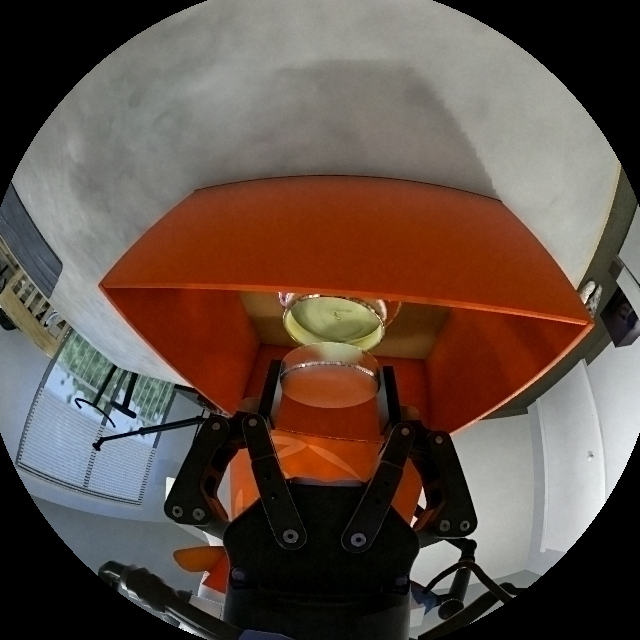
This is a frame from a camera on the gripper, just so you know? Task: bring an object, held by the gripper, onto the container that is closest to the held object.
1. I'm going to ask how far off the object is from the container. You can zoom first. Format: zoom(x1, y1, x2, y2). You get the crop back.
zoom(230, 250, 420, 440)
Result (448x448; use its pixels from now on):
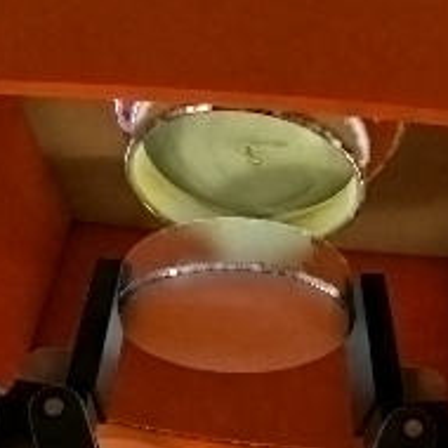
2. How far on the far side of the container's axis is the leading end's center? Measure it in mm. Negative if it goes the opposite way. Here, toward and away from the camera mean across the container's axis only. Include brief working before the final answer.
Leading end at (236, 286), container at (242, 192)
Gap along the axis ≈ 10.8 mm
Pushed straight on, it lands at (241, 252)
Its miss has a component of 59.9 px to the far side
Scale that way ≈ 2.03 px/mm
Offset = 59.9 / 2.03 = 29.5 mm
Answer: 29.5
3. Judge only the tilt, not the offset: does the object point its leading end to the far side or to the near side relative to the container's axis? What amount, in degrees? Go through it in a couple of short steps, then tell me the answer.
If it were straight, the object would be seen about 64° from end-on
It's seen about 60° from end-on
Its rear end leans 64 - 60 = 4° to the near side, so its leading end points to the far side
Answer: far side, 4°
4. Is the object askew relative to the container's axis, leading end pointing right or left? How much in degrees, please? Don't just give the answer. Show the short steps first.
Leading end at (236, 286)
10 mm back along its center line: (234, 319)
If it were straight, that would be at (230, 319)
The difference has a component of 3.9 px right
At about 3.77 px/mm, that's 3.9 / 3.77 = 1.0 mm
Its rear end leans asin(1.0 / 10) = 6° that way, so its leading end points left
Answer: left, 6°
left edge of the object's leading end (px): (120, 277)
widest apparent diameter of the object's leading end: 232 px
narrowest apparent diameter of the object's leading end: 118 px
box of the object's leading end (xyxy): [120, 216, 352, 335]
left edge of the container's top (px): (123, 173)
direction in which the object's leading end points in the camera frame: [0.05, -0.73, 0.68]
